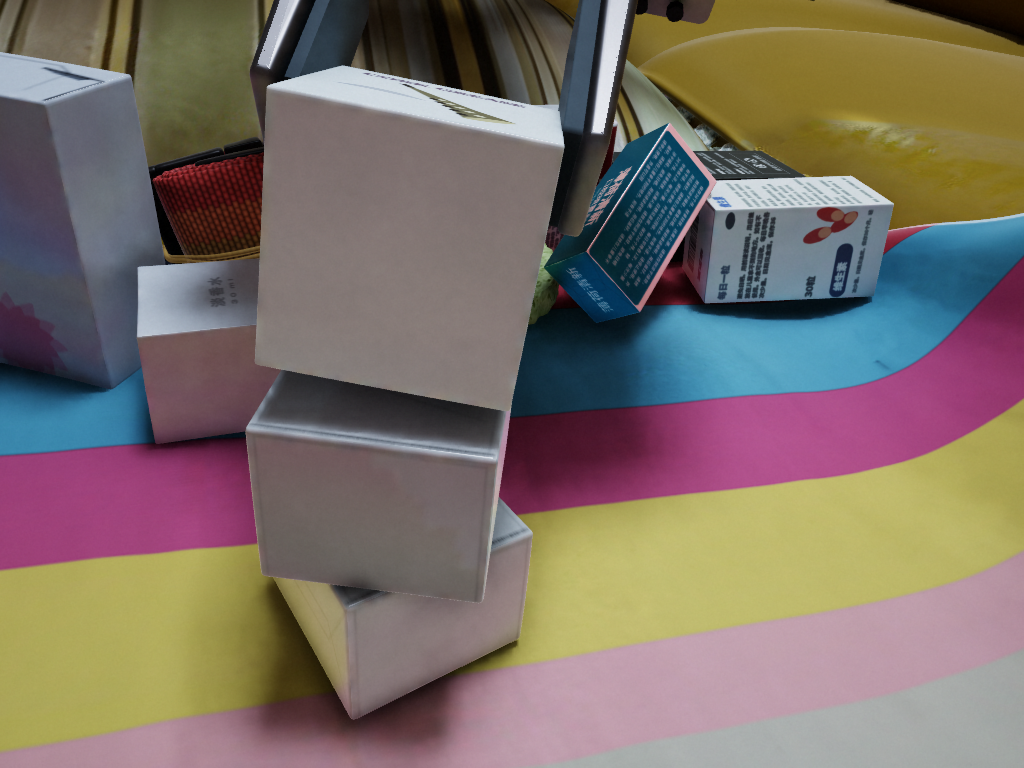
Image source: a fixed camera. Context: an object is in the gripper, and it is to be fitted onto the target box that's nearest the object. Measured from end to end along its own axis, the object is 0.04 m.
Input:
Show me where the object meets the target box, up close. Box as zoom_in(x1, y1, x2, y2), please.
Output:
zoom_in(120, 50, 690, 620)
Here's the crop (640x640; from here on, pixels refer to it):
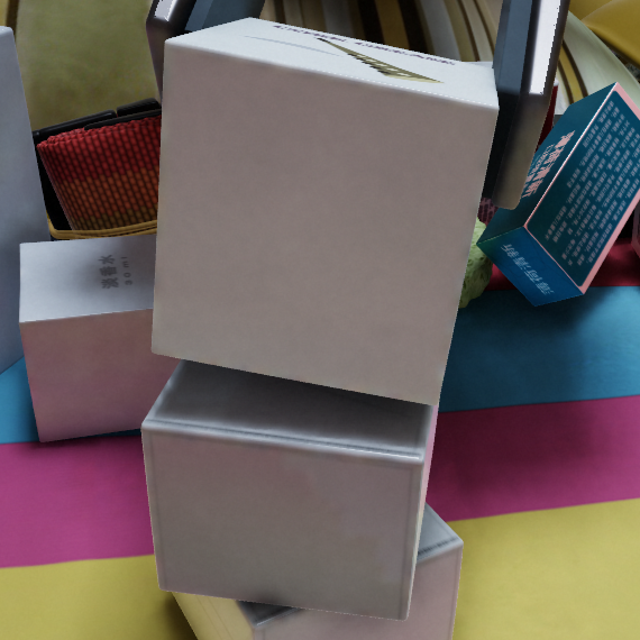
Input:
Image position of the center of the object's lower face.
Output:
(319, 325)
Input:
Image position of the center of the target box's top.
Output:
(315, 354)
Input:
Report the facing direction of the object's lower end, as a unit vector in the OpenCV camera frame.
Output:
[-0.18, 0.88, 0.44]
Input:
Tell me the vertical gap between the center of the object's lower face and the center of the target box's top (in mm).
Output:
5.2
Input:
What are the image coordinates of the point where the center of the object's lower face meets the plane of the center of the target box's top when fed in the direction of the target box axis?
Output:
(318, 353)
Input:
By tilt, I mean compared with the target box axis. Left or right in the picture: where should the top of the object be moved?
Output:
Left
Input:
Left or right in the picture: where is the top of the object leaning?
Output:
Right
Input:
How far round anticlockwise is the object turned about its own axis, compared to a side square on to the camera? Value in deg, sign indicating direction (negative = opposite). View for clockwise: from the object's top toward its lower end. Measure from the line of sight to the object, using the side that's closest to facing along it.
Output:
-7
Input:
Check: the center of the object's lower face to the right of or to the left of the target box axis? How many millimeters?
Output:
0.5 mm right
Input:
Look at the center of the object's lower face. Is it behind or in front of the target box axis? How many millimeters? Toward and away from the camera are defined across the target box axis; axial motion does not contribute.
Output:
0.5 mm behind
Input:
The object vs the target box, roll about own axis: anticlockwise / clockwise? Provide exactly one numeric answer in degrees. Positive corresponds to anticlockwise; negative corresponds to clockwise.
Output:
1
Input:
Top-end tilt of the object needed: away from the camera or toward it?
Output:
The top end needs tilting 7° toward the camera.
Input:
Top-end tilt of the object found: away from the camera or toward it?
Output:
The top end is tilted 7° away from the camera.
